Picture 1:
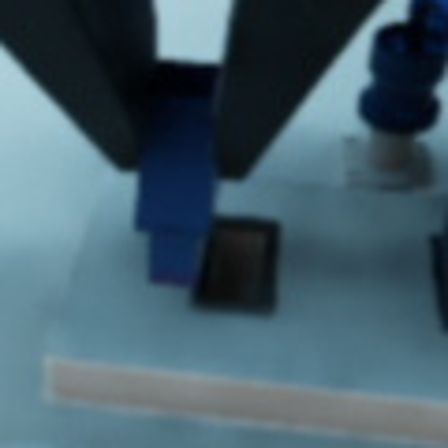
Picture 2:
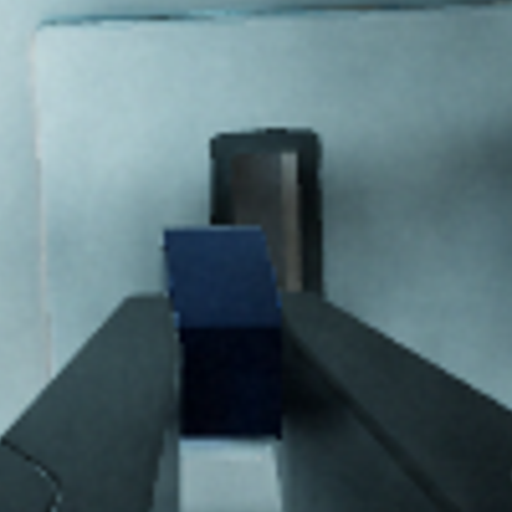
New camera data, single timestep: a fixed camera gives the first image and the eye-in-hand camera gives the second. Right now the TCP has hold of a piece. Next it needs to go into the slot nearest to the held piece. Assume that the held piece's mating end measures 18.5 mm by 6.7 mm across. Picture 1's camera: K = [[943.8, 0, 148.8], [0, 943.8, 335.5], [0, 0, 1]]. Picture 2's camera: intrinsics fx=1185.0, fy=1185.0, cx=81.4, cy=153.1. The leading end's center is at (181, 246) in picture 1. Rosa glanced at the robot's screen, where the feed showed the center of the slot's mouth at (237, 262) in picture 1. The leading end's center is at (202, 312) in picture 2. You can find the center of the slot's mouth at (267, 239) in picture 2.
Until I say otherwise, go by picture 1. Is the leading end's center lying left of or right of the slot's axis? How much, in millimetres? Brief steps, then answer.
Leading end at (181, 246), slot at (237, 262)
Gap along the axis ≈ 6.6 mm
Pushed straight in, it lands at (179, 281)
Its miss has a component of 56.0 px left
Scale that way ≈ 6.66 px/mm
Offset = 56.0 / 6.66 = 8.4 mm
Answer: left, 8.4 mm
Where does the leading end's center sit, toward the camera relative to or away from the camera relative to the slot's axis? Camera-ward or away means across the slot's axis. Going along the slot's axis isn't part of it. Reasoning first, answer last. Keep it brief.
Picture 1: leading end at (181, 246), slot at (237, 262)
Picture 2: leading end at (202, 312), slot at (267, 239)
Let g be the gap along the axis, d the offset away from picture 1's camera, and s the offset to the right in picture 1
s ≈ -8.4 mm
In picture 1 it looks 1.5 mm out along the axis: 0.79 g + 0.61 d + 0.02 s = 1.5
In picture 2 it looks 1.0 mm out along the axis: 0.23 g - 0.77 d + 0.6 s = 1.0
Solving: g = 6.6 mm, d = -5.9 mm
Answer: toward
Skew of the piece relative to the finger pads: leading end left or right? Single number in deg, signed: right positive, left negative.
0
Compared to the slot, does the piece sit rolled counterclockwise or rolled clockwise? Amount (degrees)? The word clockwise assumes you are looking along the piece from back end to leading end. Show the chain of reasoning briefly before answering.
Across its leading end, its midline runs from (158, 243) to (204, 248)
Matched to the slot, that would run from (158, 244) to (204, 248)
So it's rolled about 2° clockwise
Answer: clockwise, 2 degrees
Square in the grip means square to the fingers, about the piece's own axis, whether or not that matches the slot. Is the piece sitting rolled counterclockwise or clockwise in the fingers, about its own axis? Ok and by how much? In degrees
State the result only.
clockwise, 1 degree
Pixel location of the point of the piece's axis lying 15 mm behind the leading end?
(184, 155)
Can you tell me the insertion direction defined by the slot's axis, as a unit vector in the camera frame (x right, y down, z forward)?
[-0.02, 0.74, 0.67]
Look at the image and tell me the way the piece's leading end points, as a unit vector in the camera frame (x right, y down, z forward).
[0.00, 0.74, 0.67]
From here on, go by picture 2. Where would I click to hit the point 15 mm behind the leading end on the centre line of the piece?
(217, 349)
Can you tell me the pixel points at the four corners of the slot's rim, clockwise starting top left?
(231, 154), (298, 150), (303, 324), (237, 327)
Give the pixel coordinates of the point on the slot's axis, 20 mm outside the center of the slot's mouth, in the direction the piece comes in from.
(302, 276)
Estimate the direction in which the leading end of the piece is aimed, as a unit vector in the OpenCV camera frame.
[0.01, -0.10, 1.00]
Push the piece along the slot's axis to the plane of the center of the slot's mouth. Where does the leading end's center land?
(196, 298)
